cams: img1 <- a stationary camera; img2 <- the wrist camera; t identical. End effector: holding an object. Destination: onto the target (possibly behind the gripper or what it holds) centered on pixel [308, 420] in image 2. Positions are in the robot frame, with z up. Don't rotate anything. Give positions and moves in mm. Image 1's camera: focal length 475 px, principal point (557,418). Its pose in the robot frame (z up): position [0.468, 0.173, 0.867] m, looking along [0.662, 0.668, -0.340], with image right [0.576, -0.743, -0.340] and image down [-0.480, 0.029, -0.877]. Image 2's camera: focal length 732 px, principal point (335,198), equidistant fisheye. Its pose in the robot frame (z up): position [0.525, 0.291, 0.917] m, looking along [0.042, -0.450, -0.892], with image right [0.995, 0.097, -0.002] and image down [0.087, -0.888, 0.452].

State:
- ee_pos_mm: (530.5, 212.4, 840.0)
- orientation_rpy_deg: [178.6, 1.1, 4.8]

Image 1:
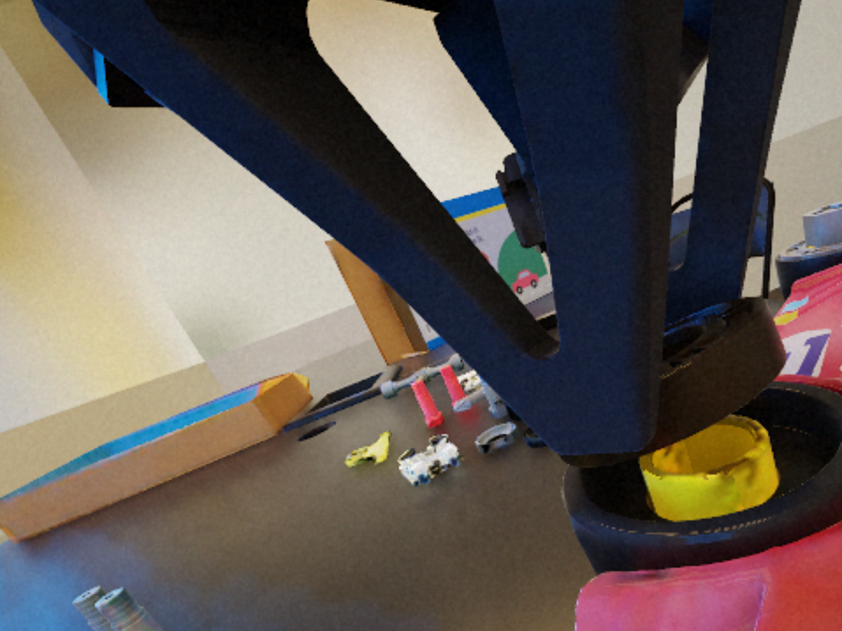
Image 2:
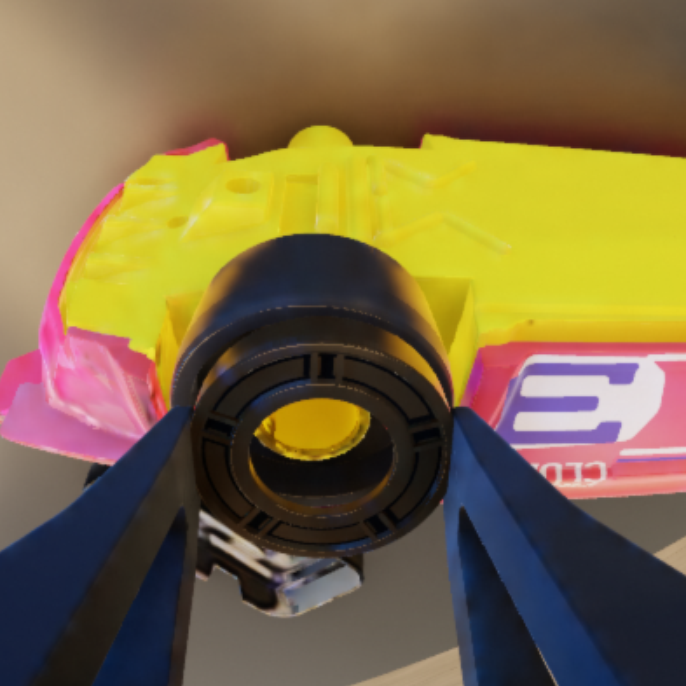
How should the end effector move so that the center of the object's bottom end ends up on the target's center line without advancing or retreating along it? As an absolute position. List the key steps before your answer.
Now at (530.5, 212.4, 840.0)
Move by (-1.8, -5.0, 0.0)
x: 530.5 - 1.8 = 528.7
y: 212.4 - 5.0 = 207.4
z: 840.0 + 0.0 = 840.0
Final answer: (528.7, 207.4, 840.0)
